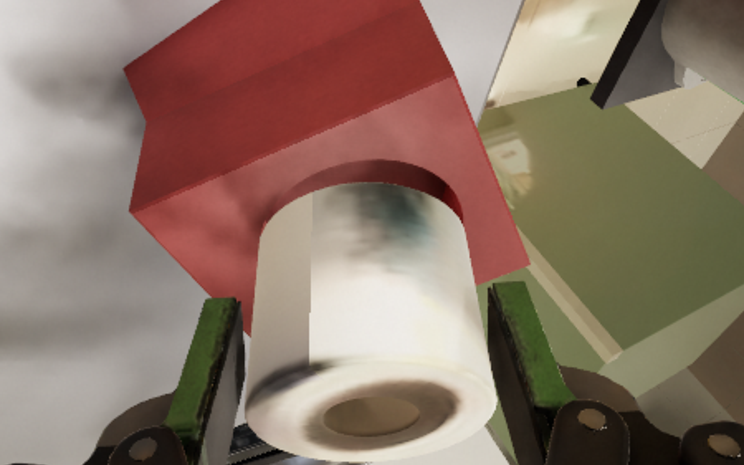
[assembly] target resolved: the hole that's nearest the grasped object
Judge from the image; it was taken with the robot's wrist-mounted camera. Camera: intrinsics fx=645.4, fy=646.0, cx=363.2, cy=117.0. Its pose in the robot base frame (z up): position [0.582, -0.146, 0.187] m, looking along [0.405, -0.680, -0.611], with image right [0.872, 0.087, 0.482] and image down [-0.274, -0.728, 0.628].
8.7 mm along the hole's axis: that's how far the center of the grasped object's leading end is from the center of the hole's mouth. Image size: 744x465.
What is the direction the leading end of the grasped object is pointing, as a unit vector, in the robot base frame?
[0.45, 0.00, -0.89]
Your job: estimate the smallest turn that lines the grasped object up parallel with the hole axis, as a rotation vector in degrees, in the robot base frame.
[-7, 6, -3]
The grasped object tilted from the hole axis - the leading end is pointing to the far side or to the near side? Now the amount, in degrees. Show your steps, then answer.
If it were straight, the grasped object would be seen about 48° from end-on
It's seen about 55° from end-on
Its back end leans 55 - 48 = 7° to the far side, so its leading end points to the near side
Answer: 7° to the near side
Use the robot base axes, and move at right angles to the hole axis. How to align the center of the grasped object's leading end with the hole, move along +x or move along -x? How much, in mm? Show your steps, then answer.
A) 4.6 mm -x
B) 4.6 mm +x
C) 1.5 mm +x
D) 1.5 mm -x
Move right ≈ 0.7 mm, along [0.92, 0.20, 0.33]
Move to the far side ≈ 6.0 mm, along [0.15, -0.97, 0.19]
x: 0.7 × 0.92 + 6.0 × 0.15 = 1.5 mm
Answer: C
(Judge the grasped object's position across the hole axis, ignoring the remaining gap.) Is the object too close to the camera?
Yes.
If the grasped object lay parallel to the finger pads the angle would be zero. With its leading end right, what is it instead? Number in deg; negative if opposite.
0
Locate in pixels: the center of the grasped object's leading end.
(362, 247)
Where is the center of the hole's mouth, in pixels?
(363, 238)
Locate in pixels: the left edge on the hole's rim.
(262, 259)
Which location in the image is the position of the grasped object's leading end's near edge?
(348, 180)
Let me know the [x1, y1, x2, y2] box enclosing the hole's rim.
[260, 159, 463, 304]
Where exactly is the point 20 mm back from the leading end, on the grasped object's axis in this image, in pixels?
(366, 311)
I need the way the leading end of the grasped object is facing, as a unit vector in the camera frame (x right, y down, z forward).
[-0.04, -0.69, 0.73]
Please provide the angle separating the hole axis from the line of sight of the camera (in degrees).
48
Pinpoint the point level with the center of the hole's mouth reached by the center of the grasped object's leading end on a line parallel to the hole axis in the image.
(358, 225)
